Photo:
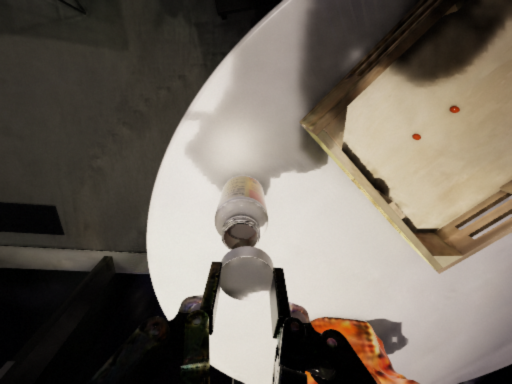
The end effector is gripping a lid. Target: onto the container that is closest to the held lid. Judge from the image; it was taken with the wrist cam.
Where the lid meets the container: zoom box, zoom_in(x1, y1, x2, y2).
zoom_in(160, 160, 290, 290)
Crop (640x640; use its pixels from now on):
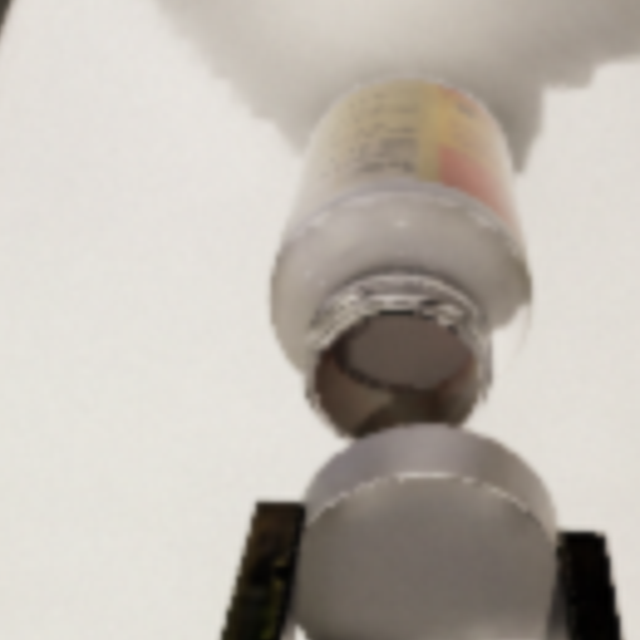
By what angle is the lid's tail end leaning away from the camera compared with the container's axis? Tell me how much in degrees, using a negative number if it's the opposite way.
-5
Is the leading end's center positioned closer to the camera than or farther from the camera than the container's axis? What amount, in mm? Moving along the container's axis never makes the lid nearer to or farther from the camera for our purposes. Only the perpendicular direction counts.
4.8 mm closer
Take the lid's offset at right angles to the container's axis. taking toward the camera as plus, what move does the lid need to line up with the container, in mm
-4.8 mm
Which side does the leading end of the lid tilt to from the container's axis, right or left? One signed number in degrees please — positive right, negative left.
1
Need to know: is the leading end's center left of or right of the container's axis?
right
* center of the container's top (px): [397, 386]
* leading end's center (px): [427, 534]
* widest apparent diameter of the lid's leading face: 263 px
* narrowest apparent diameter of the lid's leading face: 211 px
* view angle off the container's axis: 38°
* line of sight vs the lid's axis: 41°
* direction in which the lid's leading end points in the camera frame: [-0.02, -0.36, 0.93]
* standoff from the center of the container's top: 41.4 mm
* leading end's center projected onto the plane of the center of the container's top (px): [428, 366]
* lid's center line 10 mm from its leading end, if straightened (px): [426, 587]
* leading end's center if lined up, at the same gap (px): [388, 557]
